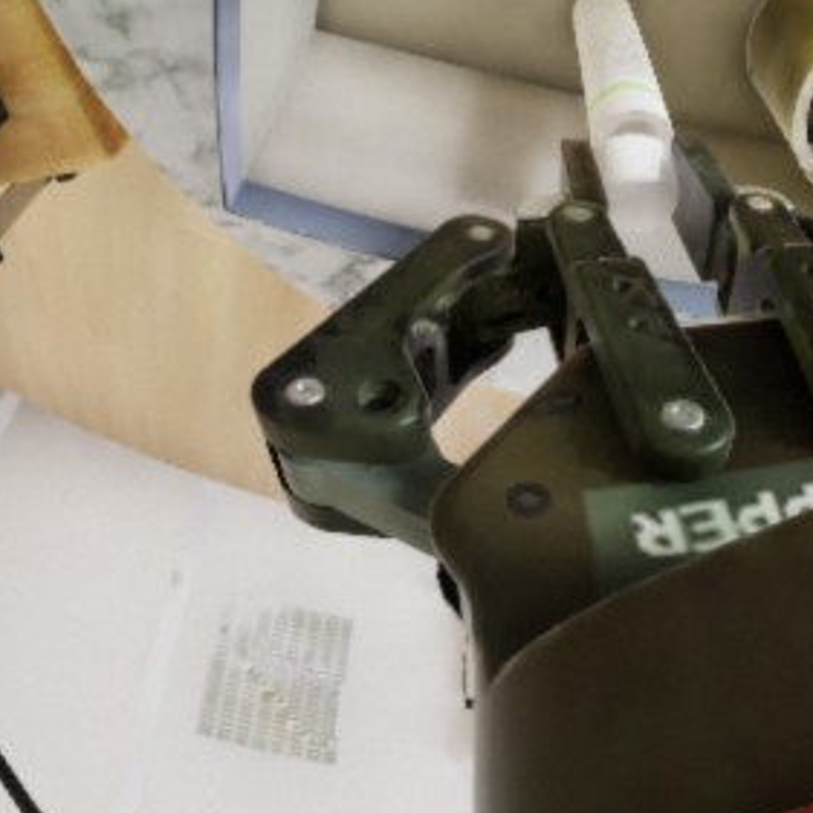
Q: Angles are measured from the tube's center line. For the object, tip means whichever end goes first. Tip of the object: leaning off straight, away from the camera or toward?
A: Toward
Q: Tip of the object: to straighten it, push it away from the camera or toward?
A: Away
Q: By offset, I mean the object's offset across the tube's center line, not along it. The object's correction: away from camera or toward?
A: Away from the camera.
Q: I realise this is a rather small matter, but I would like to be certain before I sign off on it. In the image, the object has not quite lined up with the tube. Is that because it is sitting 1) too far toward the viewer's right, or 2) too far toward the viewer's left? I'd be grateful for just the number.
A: 2
